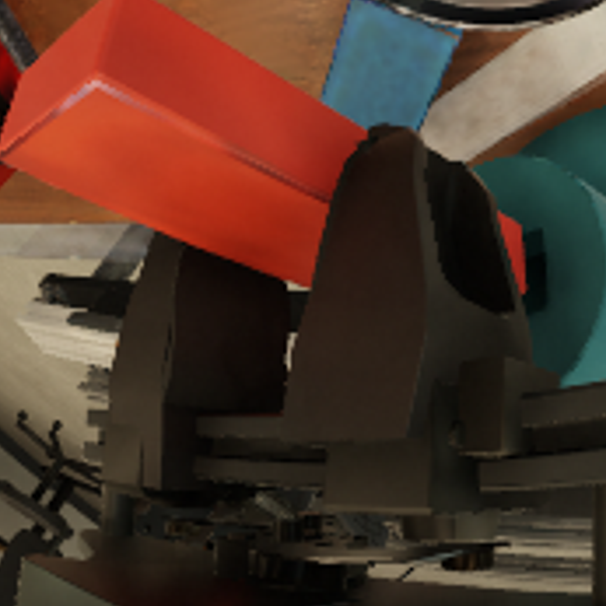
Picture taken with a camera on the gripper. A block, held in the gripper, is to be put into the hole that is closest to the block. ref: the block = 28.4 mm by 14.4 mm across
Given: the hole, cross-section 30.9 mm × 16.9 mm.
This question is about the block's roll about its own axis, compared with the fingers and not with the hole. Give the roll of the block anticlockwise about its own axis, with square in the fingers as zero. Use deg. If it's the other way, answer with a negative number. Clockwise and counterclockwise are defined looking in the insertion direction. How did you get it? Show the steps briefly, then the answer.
Across its leading end, its midline runs from (461, 242) to (463, 311)
Square in the fingers, that would run from (461, 243) to (463, 311)
So it's rolled about 0°
Answer: 0
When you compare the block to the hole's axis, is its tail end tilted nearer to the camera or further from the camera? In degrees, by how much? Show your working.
If it were straight, the block would be seen about 41° from end-on
It's seen about 36° from end-on
Its tail end leans 41 - 36 = 5° nearer to the camera, so its leading end points further from the camera
Answer: 5 degrees nearer
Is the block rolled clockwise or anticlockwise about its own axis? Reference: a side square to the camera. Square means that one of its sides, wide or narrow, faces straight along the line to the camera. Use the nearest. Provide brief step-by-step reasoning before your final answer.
Across its leading end, its midline runs from (461, 242) to (463, 311)
Square to the camera, that would run from (478, 243) to (446, 309)
So it's rolled about 33° anticlockwise
Answer: Anticlockwise
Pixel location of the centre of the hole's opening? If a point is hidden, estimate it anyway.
(481, 286)
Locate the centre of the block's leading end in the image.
(462, 276)
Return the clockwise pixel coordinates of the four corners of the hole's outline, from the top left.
(424, 265), (543, 226), (548, 308), (423, 338)
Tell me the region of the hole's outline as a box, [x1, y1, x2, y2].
[423, 226, 548, 338]
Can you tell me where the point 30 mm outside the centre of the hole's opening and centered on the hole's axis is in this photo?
(381, 245)
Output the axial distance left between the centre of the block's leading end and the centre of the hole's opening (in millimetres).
6.8
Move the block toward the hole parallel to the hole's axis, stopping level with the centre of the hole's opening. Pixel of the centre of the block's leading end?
(482, 284)
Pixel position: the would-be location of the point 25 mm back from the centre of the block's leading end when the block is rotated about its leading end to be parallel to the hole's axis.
(375, 240)
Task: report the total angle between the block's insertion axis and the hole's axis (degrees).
5
